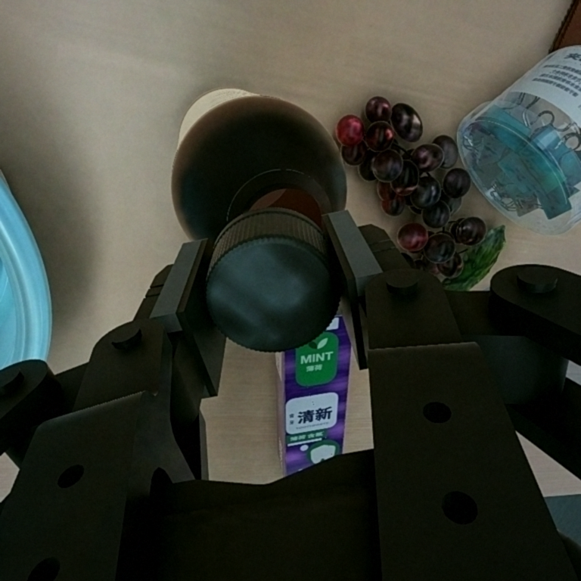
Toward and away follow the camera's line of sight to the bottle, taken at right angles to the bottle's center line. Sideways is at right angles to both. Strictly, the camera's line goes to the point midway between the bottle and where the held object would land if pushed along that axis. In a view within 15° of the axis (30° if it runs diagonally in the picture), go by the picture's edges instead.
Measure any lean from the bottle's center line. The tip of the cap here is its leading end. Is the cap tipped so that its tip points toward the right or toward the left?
Its tip points toward the right.
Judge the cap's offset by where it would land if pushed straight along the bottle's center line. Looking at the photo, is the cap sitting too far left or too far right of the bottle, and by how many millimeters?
Too far left, 7 mm
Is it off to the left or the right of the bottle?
left
